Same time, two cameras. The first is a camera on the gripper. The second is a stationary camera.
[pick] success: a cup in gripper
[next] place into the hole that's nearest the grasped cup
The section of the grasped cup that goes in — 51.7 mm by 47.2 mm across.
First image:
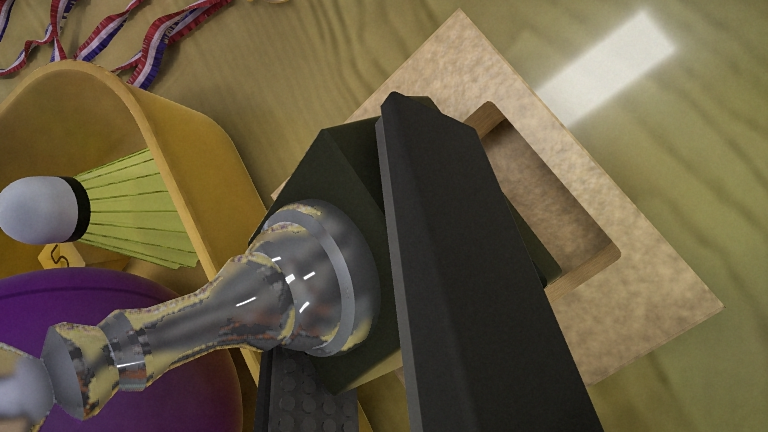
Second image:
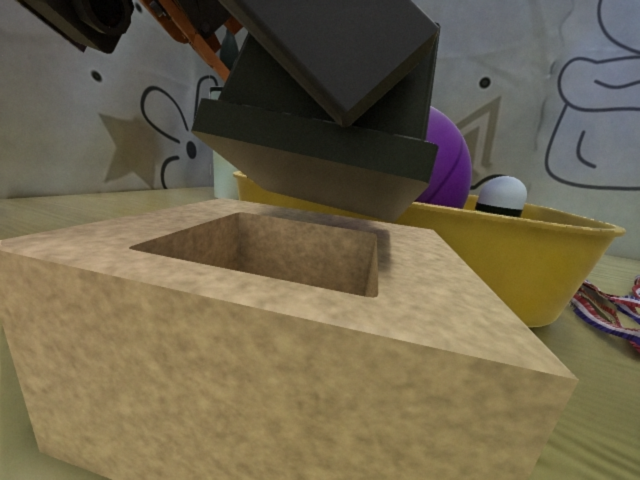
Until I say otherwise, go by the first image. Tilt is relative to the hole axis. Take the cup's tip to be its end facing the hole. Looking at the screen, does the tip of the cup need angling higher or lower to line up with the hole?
Lower
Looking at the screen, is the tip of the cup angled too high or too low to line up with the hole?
Too high
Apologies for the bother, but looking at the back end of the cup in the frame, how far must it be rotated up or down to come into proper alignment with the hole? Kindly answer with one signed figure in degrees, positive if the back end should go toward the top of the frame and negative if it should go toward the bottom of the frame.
+9°
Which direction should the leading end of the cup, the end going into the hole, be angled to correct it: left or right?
left
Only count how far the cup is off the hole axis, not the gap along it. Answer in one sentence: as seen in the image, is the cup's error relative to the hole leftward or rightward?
Its error is leftward.
